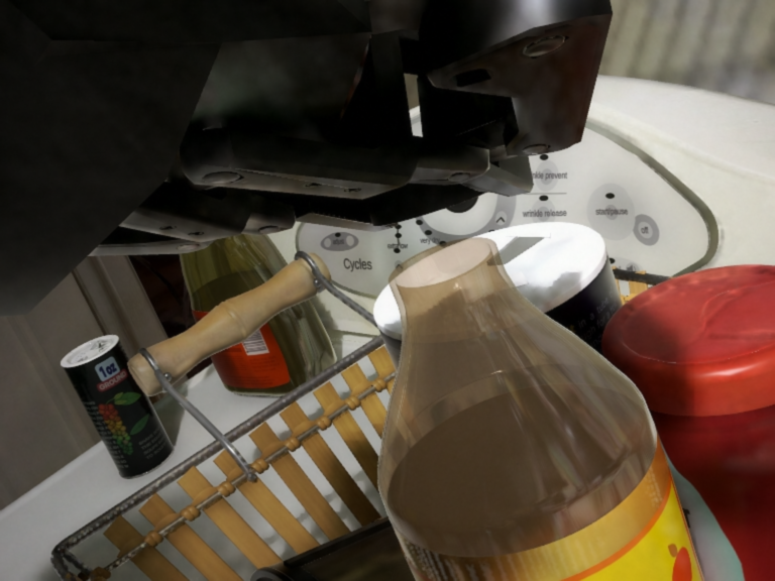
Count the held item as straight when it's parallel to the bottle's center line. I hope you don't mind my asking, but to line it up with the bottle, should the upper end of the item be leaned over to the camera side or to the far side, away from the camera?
Camera side
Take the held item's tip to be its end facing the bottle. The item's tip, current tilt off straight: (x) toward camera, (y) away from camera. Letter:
x
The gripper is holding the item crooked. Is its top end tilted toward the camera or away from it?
away
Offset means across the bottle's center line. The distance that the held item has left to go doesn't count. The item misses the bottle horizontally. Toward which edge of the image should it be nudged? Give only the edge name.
left
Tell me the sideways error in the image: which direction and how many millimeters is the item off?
Right, 2.4 mm
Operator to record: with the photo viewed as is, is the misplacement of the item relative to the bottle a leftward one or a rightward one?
Rightward
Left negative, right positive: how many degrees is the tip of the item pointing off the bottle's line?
-2°
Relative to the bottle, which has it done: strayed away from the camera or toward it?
away
